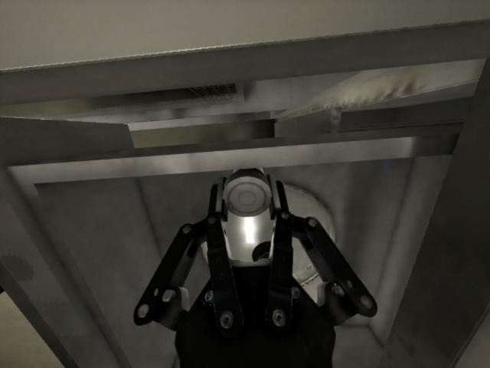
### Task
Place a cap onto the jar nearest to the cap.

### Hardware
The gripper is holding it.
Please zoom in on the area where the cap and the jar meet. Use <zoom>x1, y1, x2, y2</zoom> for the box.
<zoom>200, 140, 300, 240</zoom>
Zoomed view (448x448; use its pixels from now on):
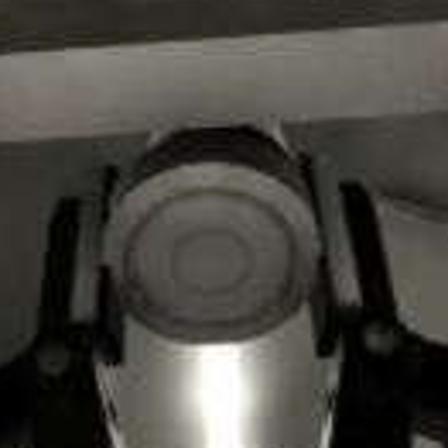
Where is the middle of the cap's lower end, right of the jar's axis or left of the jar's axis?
Left
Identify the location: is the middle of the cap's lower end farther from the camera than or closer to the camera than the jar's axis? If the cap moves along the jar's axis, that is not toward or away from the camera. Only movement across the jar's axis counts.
Closer
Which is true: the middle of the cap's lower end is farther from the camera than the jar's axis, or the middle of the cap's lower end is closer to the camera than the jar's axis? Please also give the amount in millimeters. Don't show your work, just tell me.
Closer, 5.7 mm
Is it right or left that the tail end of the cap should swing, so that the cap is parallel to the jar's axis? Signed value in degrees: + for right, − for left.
-0.4
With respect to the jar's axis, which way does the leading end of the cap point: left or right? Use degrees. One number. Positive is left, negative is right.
0.4
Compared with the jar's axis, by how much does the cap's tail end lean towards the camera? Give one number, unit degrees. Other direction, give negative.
-12.1
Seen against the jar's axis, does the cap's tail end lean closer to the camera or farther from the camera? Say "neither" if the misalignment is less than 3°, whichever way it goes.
Farther
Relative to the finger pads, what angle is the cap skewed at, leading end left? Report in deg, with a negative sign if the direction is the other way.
-0.6
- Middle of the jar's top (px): (219, 204)
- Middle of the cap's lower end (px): (210, 224)
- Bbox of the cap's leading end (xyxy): [108, 130, 312, 304]
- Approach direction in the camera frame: [0.01, -0.32, 0.95]
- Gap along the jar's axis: 27.8 mm
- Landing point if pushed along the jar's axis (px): (210, 181)
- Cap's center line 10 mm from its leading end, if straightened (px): (210, 243)
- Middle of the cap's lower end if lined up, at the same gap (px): (221, 250)
